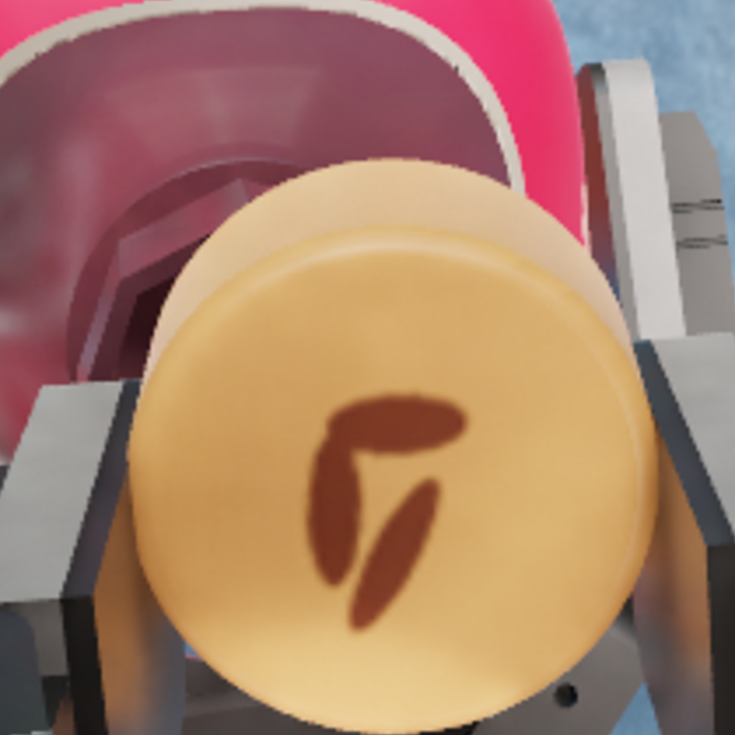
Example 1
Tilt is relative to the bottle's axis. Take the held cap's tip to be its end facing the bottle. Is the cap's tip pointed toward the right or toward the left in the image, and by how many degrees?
Toward the right, 6°
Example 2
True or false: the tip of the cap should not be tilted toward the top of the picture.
True
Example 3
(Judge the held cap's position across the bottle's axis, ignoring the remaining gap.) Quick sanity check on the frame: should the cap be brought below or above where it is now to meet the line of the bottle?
Below
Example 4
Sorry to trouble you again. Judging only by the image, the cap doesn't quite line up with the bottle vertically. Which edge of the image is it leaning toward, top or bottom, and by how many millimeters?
Top, 3 mm
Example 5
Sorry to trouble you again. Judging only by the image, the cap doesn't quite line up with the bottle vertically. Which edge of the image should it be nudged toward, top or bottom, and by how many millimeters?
Bottom, 3 mm
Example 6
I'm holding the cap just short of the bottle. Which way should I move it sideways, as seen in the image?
Left.
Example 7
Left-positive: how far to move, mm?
7 mm
